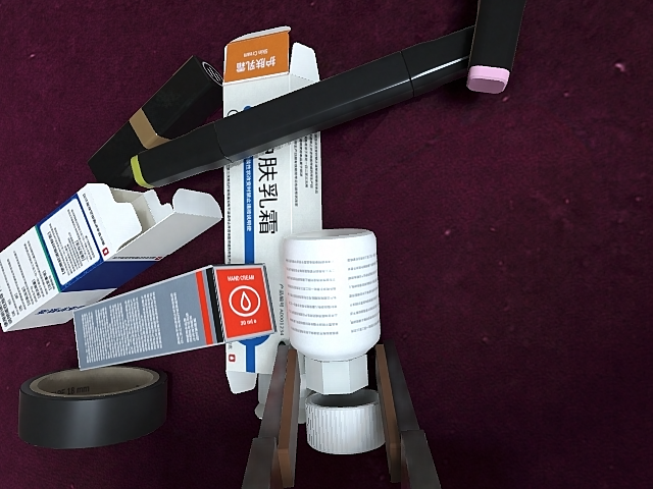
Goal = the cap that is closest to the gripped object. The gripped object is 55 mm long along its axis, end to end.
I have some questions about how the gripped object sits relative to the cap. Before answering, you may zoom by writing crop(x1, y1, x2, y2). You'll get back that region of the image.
crop(220, 180, 500, 460)
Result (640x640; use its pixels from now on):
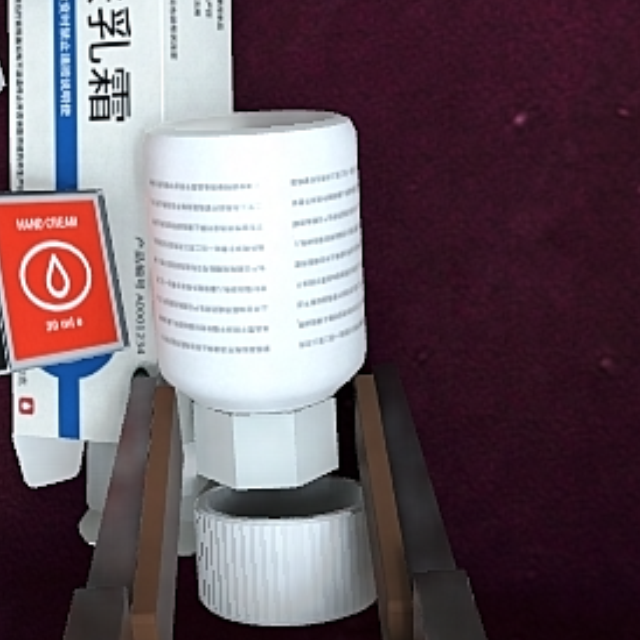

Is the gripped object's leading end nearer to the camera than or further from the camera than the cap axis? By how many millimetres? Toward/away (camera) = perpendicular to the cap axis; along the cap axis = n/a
further, 2.1 mm

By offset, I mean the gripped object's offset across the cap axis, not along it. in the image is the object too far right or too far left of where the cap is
too far left

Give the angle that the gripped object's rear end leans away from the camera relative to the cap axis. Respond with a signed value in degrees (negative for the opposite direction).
-9.2

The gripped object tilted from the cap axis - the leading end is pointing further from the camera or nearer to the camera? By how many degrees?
further, 9.2°

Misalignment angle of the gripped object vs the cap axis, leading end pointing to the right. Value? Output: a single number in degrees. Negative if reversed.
0.0
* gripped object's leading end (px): [268, 459]
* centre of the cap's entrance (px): [285, 496]
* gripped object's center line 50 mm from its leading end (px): [250, 153]
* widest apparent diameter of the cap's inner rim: 159 px
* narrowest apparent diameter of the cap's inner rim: 41 px
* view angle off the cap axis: 75.5°
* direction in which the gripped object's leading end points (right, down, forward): [0.06, 0.99, 0.11]
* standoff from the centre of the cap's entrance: 5.4 mm
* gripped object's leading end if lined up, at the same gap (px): [283, 462]
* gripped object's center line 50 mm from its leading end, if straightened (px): [250, 151]
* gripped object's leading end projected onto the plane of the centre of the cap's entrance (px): [270, 493]
